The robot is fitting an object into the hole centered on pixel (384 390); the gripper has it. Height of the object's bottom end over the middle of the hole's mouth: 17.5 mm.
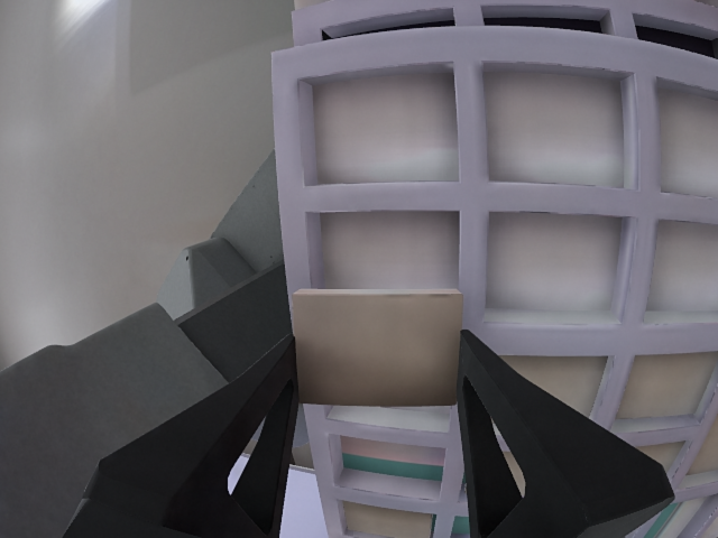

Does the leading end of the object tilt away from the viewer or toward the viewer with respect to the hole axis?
away
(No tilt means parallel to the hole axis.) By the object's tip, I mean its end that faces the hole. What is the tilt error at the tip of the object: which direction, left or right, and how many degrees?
Left, 7.8°
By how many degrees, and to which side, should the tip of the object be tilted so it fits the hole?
7.8° to the right
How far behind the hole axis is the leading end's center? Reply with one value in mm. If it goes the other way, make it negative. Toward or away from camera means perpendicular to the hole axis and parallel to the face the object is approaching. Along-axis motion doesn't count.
-30.6
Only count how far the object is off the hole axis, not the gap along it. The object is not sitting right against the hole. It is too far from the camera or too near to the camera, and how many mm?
Too near to the camera, by 30.6 mm.
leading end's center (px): (377, 343)
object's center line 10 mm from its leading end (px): (376, 353)
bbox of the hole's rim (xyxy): [316, 342, 455, 433]
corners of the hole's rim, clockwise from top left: (316, 342), (455, 353), (448, 433), (326, 418)
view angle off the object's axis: 18.0 degrees
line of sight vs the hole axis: 37.5 degrees
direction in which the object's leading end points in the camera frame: [0.08, -0.10, 0.99]
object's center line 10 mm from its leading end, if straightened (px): (370, 358)
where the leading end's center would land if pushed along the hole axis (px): (388, 322)
